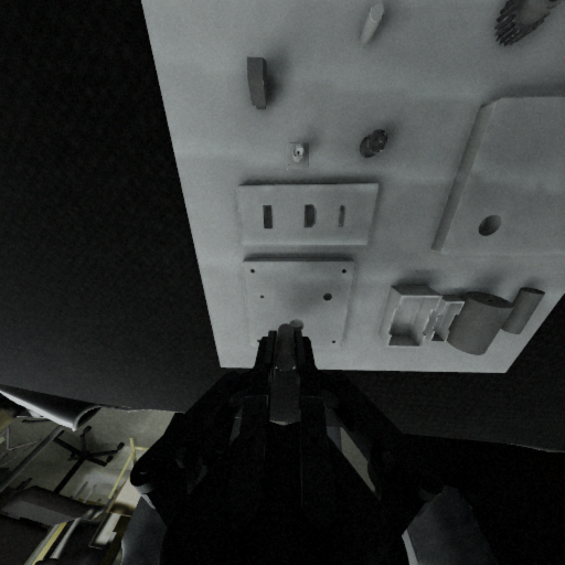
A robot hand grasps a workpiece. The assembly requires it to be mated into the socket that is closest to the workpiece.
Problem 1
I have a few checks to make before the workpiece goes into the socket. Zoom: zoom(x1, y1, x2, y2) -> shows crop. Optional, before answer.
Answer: zoom(210, 290, 340, 420)
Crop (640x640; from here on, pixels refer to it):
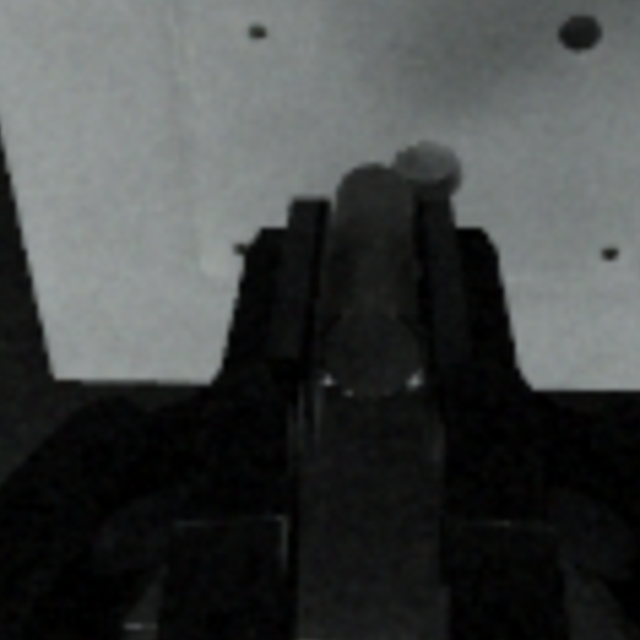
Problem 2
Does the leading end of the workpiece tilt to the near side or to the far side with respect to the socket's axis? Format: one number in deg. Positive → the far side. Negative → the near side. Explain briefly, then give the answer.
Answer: If it were straight, the workpiece would be seen about 40° from end-on
It's seen about 28° from end-on
Its tail end leans 40 - 28 = 12° to the near side, so its leading end points to the far side
Answer: 12
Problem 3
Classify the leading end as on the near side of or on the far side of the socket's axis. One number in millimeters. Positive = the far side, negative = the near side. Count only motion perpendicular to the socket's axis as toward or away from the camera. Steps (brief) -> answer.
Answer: Leading end at (373, 199), socket at (427, 173)
Gap along the axis ≈ 20.8 mm
Pushed straight in, it lands at (374, 138)
Its miss has a component of 35.7 px to the near side
Scale that way ≈ 3.53 px/mm
Offset = 35.7 / 3.53 = 10.1 mm
Answer: -10.1
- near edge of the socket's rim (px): (427, 142)
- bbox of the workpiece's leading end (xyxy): [334, 163, 412, 234]
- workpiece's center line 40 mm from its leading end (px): (370, 317)
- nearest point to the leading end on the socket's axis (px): (431, 236)
